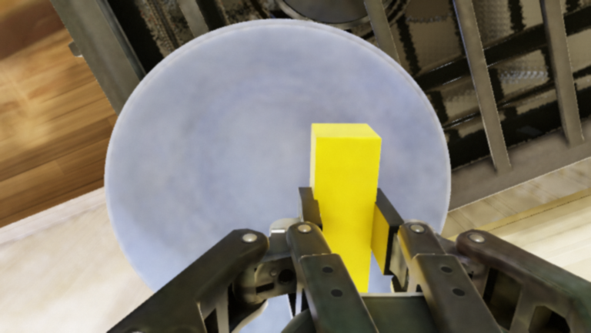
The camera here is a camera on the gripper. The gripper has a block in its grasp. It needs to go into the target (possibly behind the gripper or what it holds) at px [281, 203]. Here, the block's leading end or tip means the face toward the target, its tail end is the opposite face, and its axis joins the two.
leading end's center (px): (335, 203)
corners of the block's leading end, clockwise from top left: (311, 122), (367, 123), (355, 273), (307, 273)
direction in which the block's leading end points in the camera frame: [-0.03, -0.32, 0.95]
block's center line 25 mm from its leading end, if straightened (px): (343, 227)
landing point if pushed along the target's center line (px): (335, 202)
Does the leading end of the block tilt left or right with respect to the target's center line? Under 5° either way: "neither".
neither
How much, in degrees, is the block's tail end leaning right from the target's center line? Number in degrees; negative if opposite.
-1
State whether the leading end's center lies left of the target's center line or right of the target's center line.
right
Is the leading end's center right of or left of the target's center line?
right
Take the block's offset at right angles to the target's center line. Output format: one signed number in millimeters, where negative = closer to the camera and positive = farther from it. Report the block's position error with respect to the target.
5.3
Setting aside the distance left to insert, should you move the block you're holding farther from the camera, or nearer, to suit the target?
Nearer
